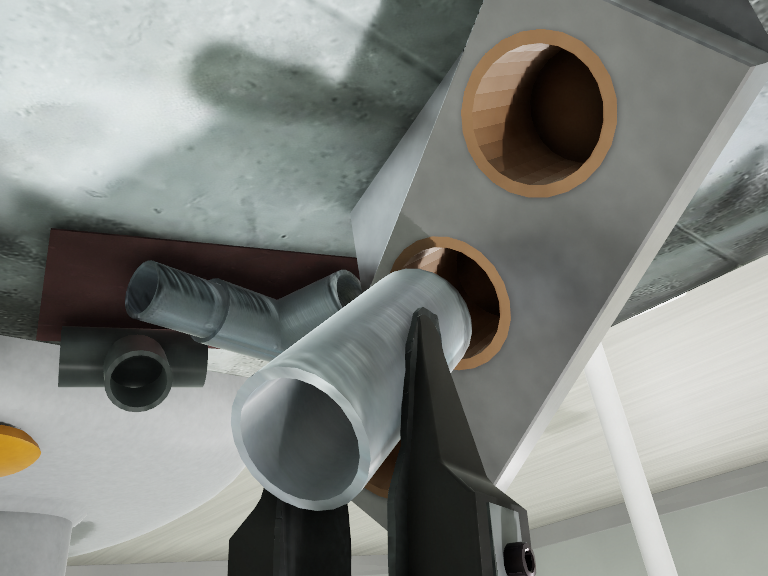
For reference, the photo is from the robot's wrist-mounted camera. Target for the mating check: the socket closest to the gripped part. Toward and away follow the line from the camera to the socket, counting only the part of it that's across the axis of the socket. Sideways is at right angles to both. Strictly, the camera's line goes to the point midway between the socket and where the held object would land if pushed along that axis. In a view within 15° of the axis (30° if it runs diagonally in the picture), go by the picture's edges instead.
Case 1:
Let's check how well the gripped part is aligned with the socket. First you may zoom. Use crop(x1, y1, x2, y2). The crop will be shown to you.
crop(190, 100, 650, 560)
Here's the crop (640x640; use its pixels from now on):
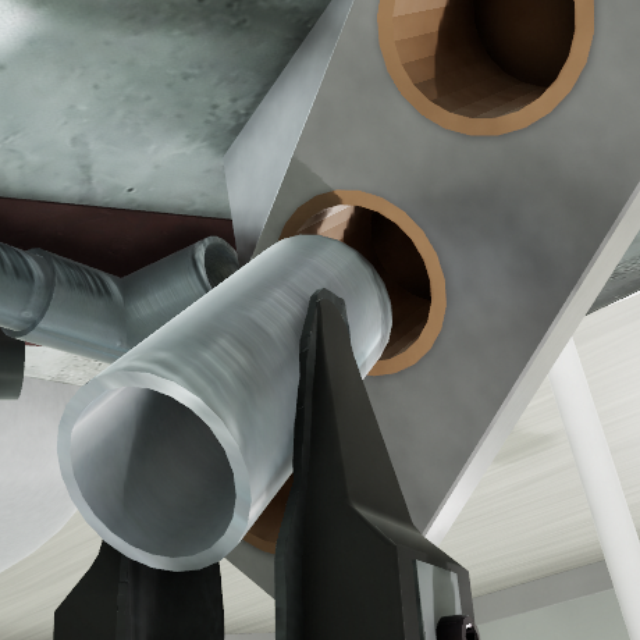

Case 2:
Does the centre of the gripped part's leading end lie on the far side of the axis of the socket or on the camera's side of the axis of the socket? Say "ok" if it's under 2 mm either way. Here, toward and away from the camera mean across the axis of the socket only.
ok
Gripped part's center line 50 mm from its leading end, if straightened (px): [102, 446]
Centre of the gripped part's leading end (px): [316, 309]
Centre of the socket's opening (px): [355, 284]
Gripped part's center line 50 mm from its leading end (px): [164, 460]
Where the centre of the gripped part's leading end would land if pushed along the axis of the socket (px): [353, 285]
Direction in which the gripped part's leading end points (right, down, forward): [0.39, -0.30, 0.87]
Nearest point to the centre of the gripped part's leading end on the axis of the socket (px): [318, 308]

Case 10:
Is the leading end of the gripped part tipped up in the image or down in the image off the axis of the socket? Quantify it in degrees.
Up, 5.9°

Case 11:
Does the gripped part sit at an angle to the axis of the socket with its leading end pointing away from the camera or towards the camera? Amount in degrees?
Away, 8.1°

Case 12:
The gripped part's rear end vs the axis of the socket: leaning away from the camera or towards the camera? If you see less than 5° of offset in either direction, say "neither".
Towards
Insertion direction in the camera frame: [0.54, -0.28, 0.79]
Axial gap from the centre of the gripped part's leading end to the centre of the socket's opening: 12.3 mm
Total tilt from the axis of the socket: 9.9°
